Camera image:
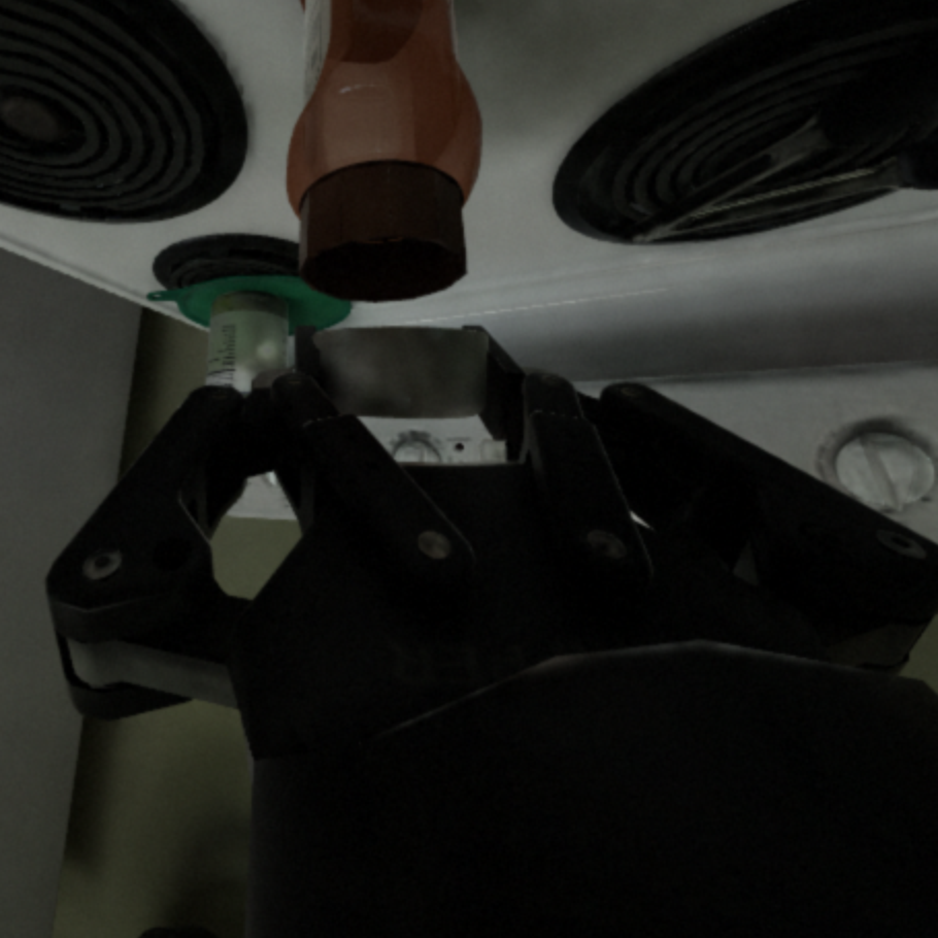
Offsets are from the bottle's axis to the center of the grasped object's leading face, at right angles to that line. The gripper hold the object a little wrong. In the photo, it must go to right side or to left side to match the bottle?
Left side
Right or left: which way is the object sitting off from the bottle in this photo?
right
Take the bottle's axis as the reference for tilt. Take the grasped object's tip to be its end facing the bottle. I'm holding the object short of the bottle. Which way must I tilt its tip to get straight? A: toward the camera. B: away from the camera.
B
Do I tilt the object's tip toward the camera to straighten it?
No.
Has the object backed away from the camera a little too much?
Yes
